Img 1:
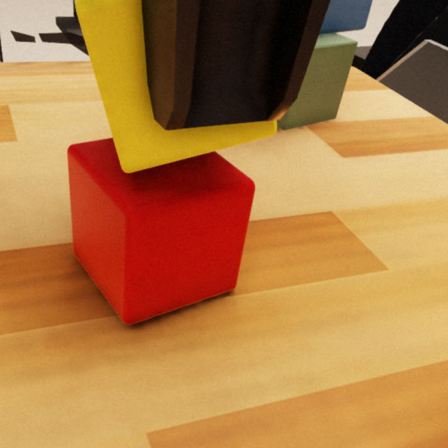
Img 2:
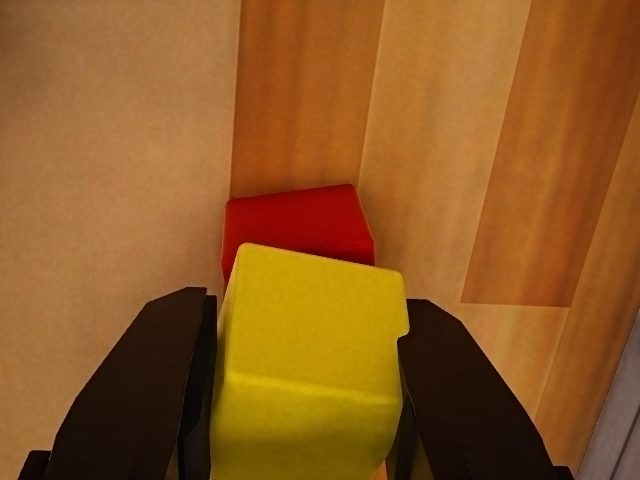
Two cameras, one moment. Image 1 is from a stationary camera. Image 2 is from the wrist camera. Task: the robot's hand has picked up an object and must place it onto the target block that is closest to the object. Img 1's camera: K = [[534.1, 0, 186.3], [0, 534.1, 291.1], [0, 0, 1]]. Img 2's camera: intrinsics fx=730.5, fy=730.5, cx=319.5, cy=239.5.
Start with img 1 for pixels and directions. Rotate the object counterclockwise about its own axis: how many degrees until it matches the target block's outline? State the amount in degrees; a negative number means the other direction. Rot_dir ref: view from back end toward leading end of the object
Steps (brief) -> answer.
Across its leading end, its midline runs from [116, 142] to [255, 106]
Matched to the target block, that would run from [123, 152] to [244, 98]
So it's rolled about 21° clockwise
So: 21
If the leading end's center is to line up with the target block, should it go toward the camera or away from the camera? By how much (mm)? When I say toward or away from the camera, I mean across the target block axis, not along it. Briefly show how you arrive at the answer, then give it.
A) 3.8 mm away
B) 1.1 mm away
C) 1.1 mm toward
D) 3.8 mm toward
Img 1: leading end at [186, 124], target block at [159, 161]
Img 2: leading end at [302, 308], target block at [306, 314]
Let g be the gap along the axis, d the offset away from img 1's camera, and s the offset to the right in img 1
s ≈ 4.8 mm
In img 1 it looks 7.6 mm out along the axis: 0.89 g + 0.45 d - 0.01 s = 7.6
In img 2 it looks -0.5 mm across the axis (right is positive): -0.83 d + 0.55 s = -0.5
Solving: g = 6.7 mm, d = 3.8 mm
So: D
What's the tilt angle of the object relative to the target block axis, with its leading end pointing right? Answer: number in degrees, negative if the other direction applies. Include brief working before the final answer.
Leading end at [186, 124]
10 mm back along its center line: [177, 75]
If it were straight, that would be at [191, 74]
The difference has a component of 13.7 px left
At about 5.23 px/mm, that's 13.7 / 5.23 = 2.6 mm
Its back end leans asin(2.6 / 10) = 15° that way, so its leading end points right
So: 15
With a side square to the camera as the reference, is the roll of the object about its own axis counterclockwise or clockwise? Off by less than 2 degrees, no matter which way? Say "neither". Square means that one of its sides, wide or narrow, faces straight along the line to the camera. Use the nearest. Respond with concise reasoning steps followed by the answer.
Across its leading end, its midline runs from [116, 142] to [255, 106]
Square to the camera, that would run from [116, 139] to [257, 110]
So it's rolled about 7° counterclockwise
So: counterclockwise
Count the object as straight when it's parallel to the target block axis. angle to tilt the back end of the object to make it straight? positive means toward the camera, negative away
-3°
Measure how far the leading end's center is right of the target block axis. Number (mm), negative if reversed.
4.8
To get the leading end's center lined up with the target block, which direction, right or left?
left
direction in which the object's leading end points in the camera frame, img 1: [0.17, 0.73, 0.67]
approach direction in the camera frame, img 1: [-0.09, 0.76, 0.64]
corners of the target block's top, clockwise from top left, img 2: [220, 261], [374, 240], [383, 361], [243, 381]
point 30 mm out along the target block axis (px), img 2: [321, 416]
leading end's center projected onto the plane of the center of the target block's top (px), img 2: [299, 289]
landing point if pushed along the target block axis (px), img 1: [183, 155]
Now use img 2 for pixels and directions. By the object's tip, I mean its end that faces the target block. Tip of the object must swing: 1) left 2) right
1
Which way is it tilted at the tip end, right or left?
right
